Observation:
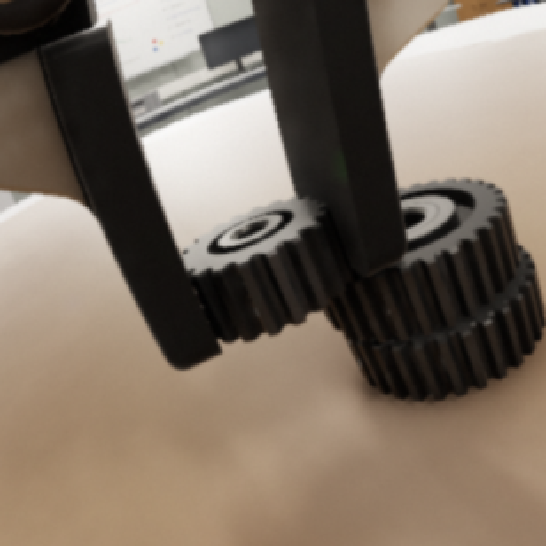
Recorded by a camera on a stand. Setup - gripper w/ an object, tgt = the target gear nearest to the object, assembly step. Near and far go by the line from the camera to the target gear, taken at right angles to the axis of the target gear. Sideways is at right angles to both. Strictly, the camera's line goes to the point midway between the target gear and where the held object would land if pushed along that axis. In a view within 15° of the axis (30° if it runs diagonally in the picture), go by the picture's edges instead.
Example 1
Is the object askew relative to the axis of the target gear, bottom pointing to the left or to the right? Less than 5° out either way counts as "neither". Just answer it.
neither

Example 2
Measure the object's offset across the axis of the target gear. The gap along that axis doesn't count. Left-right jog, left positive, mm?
-20.5 mm

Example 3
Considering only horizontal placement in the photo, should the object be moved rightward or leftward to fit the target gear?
It should be moved rightward.
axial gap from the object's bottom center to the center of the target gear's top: 0.4 mm

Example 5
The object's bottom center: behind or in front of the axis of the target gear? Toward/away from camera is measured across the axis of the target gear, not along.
in front

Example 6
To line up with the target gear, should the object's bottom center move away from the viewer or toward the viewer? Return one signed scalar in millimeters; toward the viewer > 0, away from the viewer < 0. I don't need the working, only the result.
-9.4
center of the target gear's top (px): (401, 219)
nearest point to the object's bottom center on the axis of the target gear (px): (400, 217)

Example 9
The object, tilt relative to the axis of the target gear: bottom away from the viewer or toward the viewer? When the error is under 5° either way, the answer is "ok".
ok
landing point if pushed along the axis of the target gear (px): (278, 297)
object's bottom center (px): (277, 294)
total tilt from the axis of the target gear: 2°
